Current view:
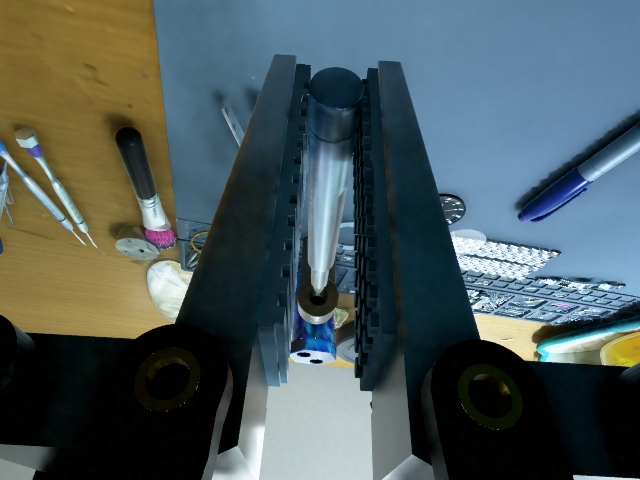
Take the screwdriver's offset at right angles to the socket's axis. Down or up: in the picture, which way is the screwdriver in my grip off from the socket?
down
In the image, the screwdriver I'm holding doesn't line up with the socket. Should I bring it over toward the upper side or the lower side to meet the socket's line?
upper
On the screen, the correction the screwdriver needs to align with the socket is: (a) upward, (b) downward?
(a) upward
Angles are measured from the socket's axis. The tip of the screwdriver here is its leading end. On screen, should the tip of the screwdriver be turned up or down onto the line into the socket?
up
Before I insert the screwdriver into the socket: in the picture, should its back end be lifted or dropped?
Dropped
